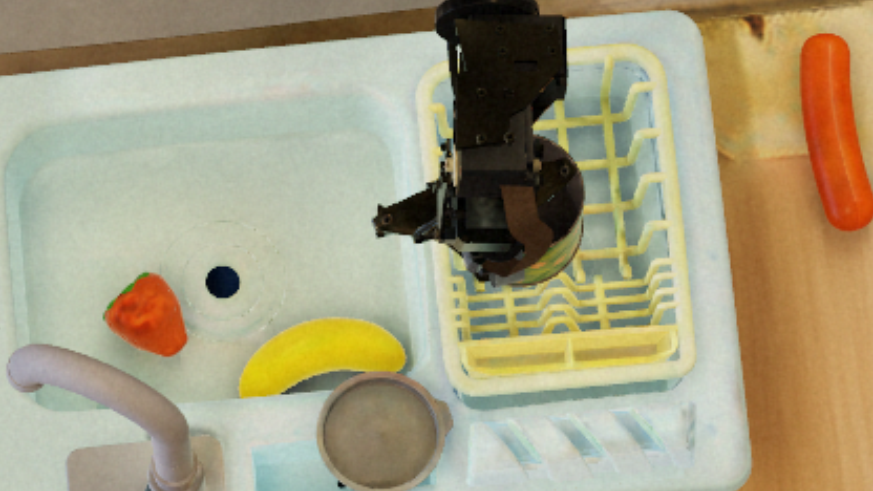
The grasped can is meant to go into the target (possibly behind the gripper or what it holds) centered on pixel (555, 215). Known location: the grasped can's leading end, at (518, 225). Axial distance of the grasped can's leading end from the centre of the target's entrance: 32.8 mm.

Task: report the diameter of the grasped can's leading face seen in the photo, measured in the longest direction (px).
130 px
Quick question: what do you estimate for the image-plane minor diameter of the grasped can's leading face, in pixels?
123 px
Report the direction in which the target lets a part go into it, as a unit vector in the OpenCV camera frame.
[-0.02, 0.28, 0.96]
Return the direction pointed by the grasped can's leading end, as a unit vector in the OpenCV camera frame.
[-0.01, 0.29, 0.96]
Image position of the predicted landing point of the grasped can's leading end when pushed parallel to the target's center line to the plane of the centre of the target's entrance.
(516, 242)
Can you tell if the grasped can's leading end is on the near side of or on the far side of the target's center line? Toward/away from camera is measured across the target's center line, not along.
near side
